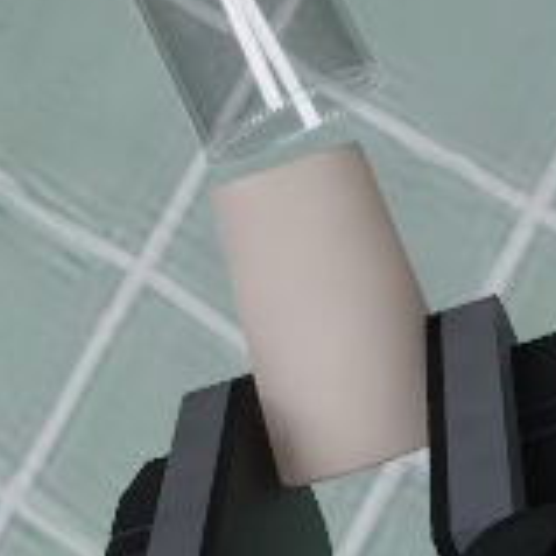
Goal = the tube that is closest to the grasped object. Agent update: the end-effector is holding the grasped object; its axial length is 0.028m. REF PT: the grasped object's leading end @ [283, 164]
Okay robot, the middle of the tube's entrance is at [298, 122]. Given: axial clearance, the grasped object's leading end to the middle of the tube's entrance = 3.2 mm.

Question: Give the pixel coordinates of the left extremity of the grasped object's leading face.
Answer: [206, 190]
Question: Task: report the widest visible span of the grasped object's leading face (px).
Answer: 162 px
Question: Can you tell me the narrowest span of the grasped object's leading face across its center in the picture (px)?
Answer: 5 px
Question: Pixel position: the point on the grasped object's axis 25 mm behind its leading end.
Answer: [368, 423]
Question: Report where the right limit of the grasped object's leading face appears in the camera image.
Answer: [359, 138]
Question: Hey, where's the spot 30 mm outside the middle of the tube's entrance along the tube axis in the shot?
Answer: [442, 413]
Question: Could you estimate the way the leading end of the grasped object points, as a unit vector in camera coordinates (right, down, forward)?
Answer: [-0.31, -0.93, 0.21]
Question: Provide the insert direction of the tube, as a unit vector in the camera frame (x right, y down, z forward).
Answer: [-0.43, -0.84, 0.33]
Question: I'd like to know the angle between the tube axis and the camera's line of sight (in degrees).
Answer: 80 degrees
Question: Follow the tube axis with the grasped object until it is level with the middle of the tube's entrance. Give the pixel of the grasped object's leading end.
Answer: [268, 134]
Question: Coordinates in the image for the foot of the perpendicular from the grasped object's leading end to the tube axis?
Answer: [313, 152]
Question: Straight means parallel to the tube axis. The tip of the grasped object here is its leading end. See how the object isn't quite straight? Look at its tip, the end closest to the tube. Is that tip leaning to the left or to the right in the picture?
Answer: Right
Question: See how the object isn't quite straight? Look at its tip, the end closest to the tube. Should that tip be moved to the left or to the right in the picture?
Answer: Left
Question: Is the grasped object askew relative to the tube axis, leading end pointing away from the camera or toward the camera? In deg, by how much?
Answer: Toward, 7 degrees
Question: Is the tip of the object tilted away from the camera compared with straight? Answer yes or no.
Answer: no
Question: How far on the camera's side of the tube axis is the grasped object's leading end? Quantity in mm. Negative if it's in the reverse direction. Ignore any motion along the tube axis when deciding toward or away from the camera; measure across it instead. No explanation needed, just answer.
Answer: 2
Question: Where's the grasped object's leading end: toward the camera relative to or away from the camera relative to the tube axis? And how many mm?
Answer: Toward, 2 mm
